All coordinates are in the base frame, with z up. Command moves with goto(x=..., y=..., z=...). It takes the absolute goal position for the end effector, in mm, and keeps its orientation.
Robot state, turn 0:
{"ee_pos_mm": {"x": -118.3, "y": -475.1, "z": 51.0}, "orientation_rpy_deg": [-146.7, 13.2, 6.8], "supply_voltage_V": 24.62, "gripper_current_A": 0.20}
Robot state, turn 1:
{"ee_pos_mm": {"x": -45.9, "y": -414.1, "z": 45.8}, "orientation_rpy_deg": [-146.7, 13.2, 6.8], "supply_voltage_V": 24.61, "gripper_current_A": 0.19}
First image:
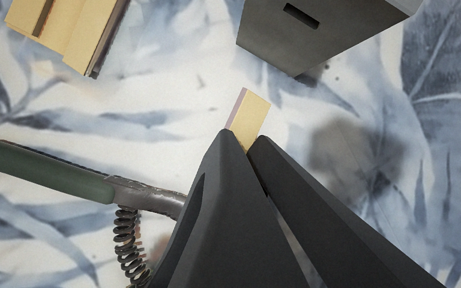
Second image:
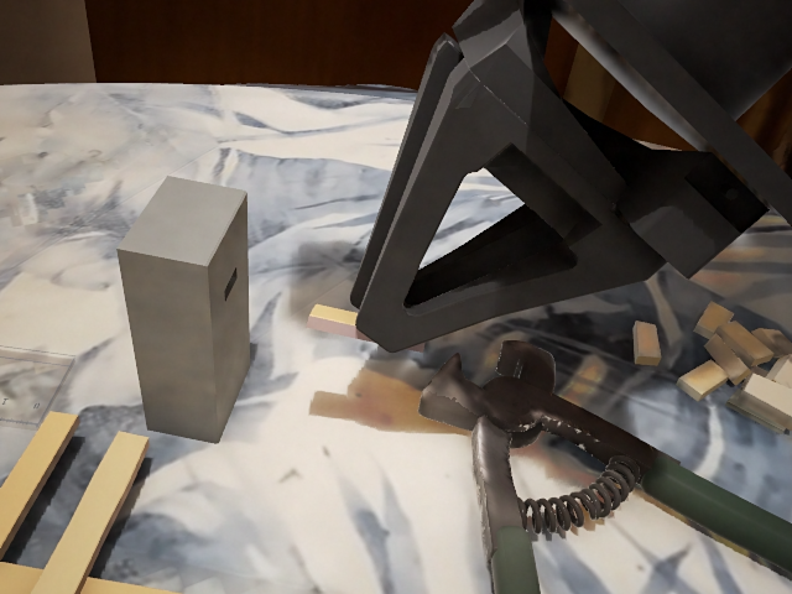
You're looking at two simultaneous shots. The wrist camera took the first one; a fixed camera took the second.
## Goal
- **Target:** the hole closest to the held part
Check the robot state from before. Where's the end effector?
{"x": -45.9, "y": -414.1, "z": 45.8}
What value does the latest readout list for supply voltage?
24.61 V
